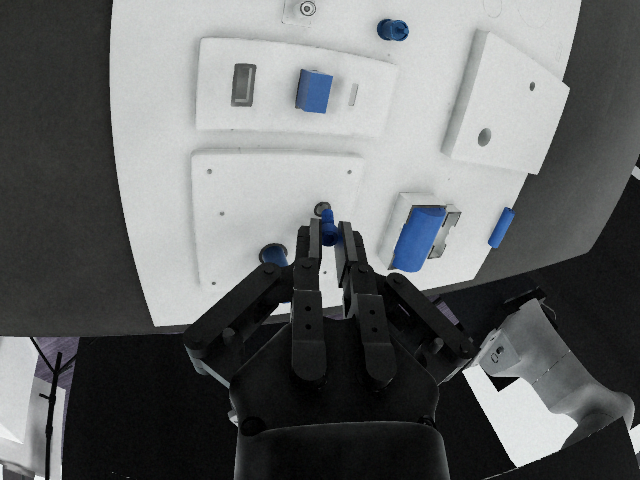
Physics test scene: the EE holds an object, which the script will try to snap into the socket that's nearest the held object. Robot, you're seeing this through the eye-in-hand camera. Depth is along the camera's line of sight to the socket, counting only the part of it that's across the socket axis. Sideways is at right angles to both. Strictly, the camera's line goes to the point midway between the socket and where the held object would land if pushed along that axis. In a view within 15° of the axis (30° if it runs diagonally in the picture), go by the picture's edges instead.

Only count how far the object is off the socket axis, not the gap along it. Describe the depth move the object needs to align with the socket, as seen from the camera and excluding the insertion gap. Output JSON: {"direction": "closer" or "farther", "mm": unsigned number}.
{"direction": "closer", "mm": 1.6}

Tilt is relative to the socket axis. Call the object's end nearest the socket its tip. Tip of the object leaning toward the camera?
No

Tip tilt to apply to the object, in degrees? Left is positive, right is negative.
+17°

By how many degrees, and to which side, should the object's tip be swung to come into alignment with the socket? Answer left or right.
17 degrees, left

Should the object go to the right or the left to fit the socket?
It should go to the left.

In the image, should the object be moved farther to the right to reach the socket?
No
